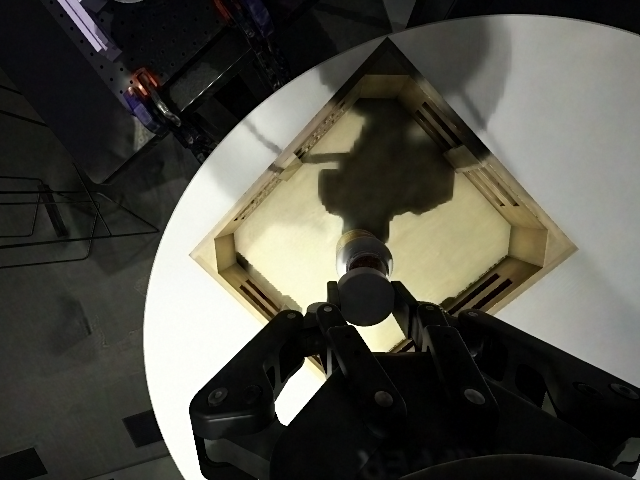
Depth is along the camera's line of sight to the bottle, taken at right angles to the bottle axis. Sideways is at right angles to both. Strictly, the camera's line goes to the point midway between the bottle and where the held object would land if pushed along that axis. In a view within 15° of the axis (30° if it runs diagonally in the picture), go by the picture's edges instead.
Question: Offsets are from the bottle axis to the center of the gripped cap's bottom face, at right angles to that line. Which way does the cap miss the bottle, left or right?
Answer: left
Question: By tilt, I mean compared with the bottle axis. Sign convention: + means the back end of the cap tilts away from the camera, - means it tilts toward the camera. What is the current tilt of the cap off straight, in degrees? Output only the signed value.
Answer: +6.6
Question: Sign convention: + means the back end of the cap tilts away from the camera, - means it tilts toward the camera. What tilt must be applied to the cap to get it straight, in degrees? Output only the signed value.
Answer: -6.6
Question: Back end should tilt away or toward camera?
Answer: toward
